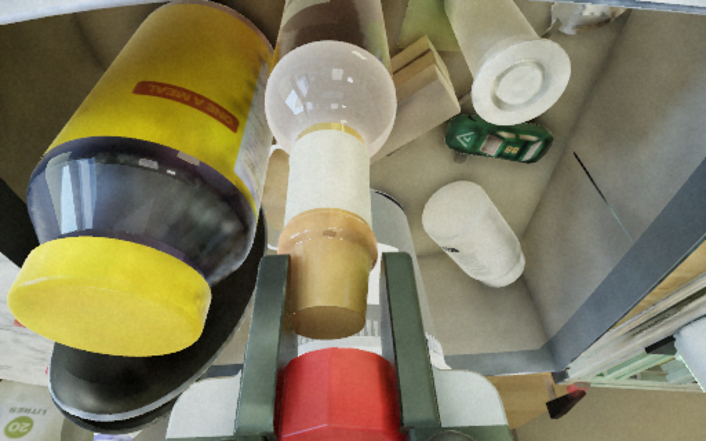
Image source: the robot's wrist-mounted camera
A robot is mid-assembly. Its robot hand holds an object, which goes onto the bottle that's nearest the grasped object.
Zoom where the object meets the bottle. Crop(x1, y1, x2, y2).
crop(250, 241, 450, 441)
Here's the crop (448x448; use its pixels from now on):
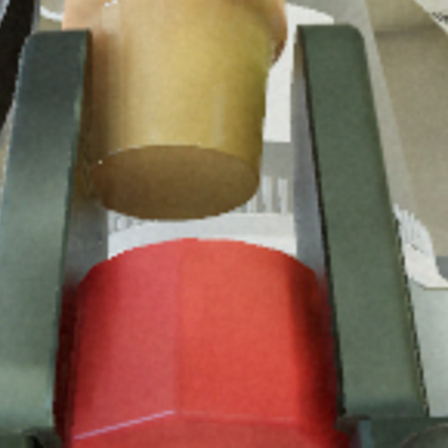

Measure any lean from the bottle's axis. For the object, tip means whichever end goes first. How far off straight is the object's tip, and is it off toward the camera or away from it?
8°, away from the camera

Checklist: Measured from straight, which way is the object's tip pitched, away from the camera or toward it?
The tip is pitched 8° away from the camera.

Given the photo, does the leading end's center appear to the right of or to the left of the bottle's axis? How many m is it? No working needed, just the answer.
Right, 0.0029 m
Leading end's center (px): (200, 302)
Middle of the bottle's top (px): (171, 186)
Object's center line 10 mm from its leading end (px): (200, 414)
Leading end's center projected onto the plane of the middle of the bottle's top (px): (200, 187)
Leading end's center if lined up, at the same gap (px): (169, 301)
